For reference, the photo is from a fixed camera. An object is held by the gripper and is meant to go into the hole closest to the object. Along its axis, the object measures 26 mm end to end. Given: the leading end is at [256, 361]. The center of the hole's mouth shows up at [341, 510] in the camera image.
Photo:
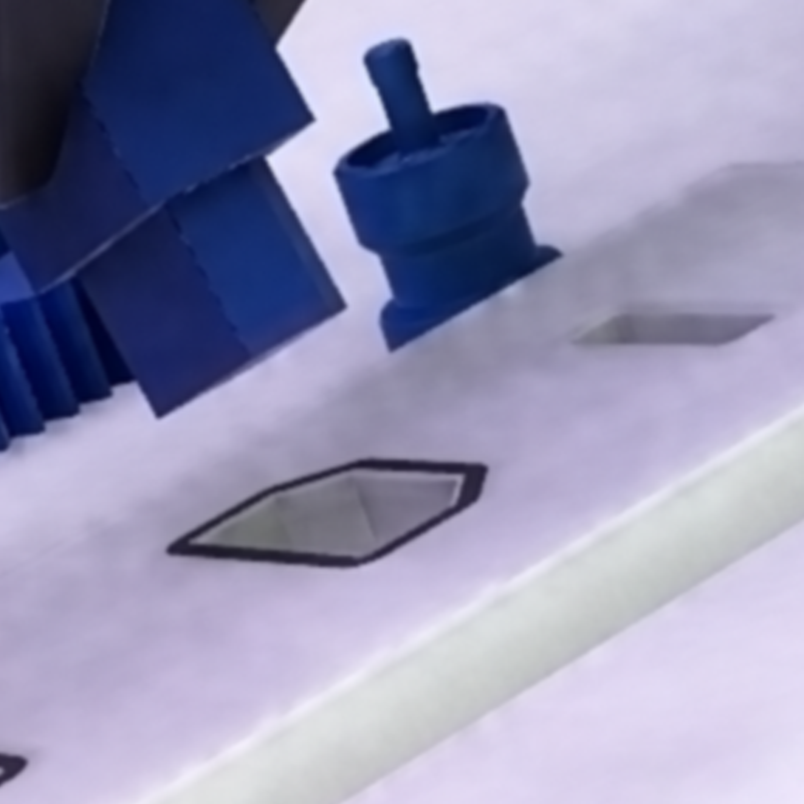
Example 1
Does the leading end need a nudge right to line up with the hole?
yes
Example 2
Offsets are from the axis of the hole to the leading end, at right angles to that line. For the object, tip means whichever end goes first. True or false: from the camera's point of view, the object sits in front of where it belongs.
True
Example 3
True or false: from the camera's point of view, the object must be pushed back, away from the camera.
True
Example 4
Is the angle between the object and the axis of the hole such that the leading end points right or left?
right
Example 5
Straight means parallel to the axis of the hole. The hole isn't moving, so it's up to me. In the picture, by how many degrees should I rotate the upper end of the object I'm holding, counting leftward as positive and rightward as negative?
-9°
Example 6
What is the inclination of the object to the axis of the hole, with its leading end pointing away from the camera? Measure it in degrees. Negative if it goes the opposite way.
-15
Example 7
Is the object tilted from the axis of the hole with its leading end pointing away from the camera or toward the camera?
toward
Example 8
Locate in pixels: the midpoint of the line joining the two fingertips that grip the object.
[65, 133]
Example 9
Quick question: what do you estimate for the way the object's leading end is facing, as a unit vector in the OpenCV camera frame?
[0.49, 0.87, 0.07]
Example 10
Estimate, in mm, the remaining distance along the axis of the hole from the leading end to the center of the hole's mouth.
12.0 mm
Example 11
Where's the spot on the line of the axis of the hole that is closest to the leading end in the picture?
[275, 331]
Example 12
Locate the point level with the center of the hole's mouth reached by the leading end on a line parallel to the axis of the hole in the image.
[324, 543]
